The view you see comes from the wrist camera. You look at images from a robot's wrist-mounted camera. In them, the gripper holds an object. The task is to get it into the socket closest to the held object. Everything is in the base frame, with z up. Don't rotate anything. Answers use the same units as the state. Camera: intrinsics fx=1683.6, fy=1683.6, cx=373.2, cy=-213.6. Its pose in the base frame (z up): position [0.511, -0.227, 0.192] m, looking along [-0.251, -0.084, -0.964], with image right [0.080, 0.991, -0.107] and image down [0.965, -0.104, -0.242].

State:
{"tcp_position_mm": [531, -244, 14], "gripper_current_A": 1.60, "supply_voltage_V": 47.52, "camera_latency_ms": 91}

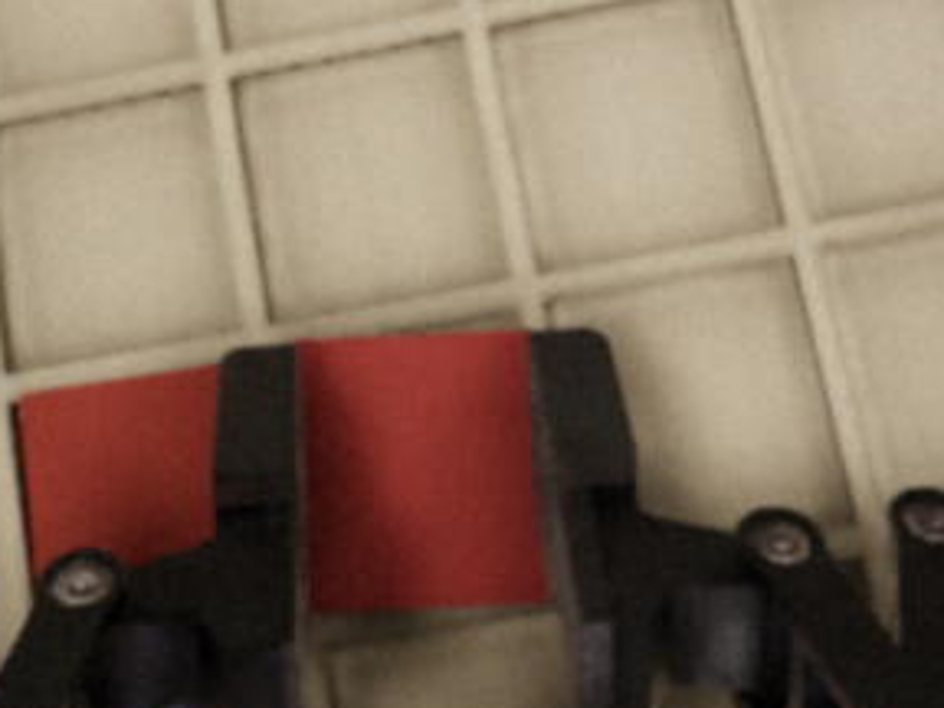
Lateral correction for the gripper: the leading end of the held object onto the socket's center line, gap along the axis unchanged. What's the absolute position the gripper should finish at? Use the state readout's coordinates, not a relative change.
[531, -244, 14]
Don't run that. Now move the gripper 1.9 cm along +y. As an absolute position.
[531, -225, 14]
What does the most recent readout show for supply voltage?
47.52 V
